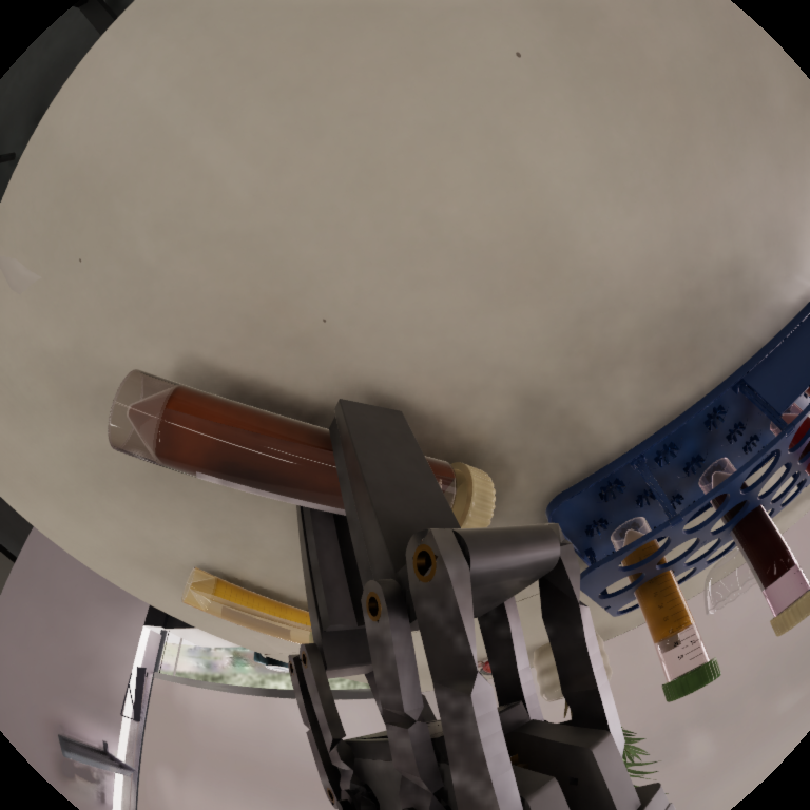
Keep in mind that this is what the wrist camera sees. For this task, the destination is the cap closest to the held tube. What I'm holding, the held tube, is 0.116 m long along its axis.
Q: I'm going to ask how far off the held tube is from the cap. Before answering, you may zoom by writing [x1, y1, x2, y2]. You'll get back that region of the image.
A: [130, 230, 540, 640]
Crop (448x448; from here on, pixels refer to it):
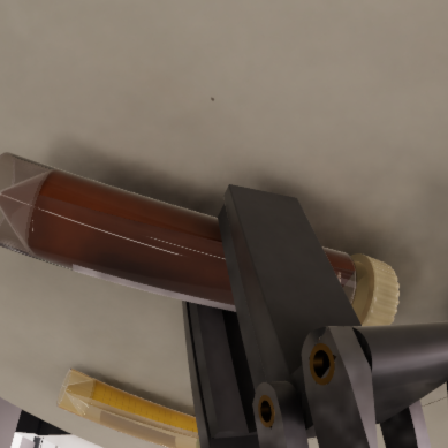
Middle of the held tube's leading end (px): (334, 289)
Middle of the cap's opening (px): (345, 298)
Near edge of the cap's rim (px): (365, 305)
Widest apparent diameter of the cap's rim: 78 px
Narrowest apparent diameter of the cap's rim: 39 px
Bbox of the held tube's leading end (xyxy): [315, 252, 357, 328]
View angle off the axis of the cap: 60°
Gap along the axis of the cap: 0.0049 m
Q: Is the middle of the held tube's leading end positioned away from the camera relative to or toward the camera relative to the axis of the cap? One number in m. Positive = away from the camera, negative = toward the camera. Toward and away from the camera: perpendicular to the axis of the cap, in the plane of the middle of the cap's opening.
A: 0.0004
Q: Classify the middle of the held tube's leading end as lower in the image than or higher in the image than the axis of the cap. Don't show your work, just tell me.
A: Higher
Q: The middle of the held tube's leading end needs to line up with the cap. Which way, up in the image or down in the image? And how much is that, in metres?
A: Down, 0.0018 m
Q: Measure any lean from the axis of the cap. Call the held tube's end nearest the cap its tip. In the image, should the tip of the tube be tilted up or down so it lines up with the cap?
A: down
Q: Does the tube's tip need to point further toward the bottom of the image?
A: Yes
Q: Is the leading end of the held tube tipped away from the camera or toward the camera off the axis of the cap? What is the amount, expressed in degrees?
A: Away, 3°
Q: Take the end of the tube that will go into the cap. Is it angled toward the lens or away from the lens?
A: Away from the lens
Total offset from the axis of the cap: 0.0019 m
